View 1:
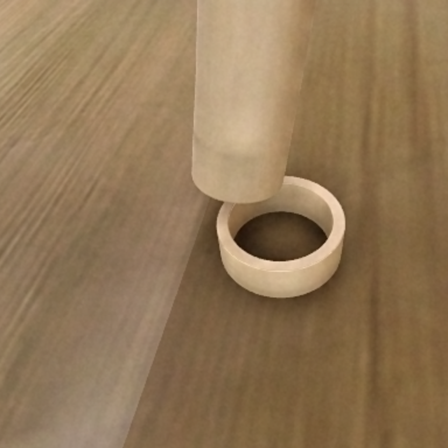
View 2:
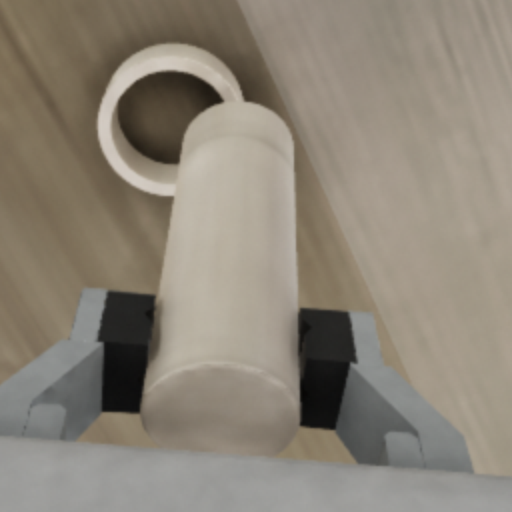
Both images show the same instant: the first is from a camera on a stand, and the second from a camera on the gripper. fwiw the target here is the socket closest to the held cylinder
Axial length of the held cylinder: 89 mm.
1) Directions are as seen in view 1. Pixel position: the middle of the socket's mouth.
(279, 219)
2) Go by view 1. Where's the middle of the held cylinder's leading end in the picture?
(237, 177)
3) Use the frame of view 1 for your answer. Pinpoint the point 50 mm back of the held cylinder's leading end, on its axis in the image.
(253, 14)
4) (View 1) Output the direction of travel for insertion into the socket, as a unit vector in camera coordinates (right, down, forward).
[0.08, 0.64, 0.76]
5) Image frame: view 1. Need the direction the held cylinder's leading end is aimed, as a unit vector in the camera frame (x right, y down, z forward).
[-0.07, 0.75, 0.66]
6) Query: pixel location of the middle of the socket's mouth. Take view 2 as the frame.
(171, 129)
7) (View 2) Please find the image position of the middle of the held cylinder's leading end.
(237, 147)
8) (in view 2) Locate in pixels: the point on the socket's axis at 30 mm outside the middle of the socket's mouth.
(163, 172)
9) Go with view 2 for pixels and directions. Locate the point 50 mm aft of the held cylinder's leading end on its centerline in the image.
(231, 274)
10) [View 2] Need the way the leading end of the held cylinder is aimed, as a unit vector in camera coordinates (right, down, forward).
[0.03, -0.56, 0.83]
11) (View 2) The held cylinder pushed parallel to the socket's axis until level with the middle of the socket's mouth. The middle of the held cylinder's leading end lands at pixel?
(237, 138)
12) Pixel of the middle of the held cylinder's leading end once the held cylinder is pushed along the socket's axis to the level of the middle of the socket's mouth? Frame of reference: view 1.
(239, 192)
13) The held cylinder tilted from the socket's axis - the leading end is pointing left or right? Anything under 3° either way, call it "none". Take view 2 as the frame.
none
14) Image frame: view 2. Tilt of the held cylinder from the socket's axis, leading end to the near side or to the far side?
near side
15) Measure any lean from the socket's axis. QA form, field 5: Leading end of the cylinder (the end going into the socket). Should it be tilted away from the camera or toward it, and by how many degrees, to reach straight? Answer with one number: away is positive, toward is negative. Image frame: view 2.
12°
